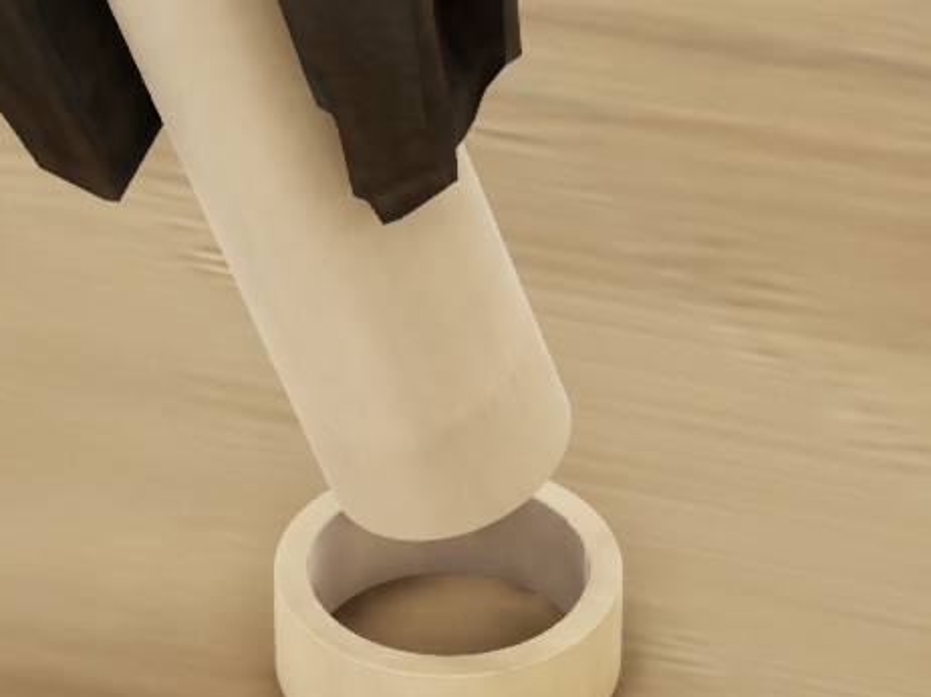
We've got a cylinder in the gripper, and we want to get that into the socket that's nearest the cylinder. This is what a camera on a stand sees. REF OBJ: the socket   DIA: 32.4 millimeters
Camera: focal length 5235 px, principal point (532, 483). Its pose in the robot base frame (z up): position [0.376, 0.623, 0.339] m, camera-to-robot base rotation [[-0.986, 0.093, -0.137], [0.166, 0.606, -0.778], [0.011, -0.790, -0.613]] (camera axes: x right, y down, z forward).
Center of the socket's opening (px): (448, 565)
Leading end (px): (450, 447)
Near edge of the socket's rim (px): (448, 655)
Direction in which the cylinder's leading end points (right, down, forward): [0.28, 0.67, 0.69]
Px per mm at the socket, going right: 8.6
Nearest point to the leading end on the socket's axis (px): (448, 447)
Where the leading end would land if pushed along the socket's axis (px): (450, 565)
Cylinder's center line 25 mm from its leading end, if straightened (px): (450, 270)
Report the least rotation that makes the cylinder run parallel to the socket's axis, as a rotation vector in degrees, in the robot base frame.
[5, -18, 0]
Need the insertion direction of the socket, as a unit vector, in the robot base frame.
[0.00, 0.00, -1.00]
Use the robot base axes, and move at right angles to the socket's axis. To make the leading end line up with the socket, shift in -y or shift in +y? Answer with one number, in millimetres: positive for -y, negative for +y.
0.1
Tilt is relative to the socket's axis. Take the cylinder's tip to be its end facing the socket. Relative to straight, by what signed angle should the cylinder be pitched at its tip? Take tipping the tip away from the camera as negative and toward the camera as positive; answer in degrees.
+8°
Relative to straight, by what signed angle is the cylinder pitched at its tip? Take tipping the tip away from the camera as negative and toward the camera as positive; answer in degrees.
-8°
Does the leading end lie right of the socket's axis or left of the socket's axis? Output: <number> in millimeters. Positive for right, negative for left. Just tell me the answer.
0.2
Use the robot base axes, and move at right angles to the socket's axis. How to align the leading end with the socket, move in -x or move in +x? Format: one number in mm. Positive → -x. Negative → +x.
-0.2
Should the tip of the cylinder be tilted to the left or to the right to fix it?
The tip should be tilted to the left.
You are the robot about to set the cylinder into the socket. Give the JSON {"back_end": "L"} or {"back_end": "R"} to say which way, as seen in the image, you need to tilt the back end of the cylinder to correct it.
{"back_end": "R"}
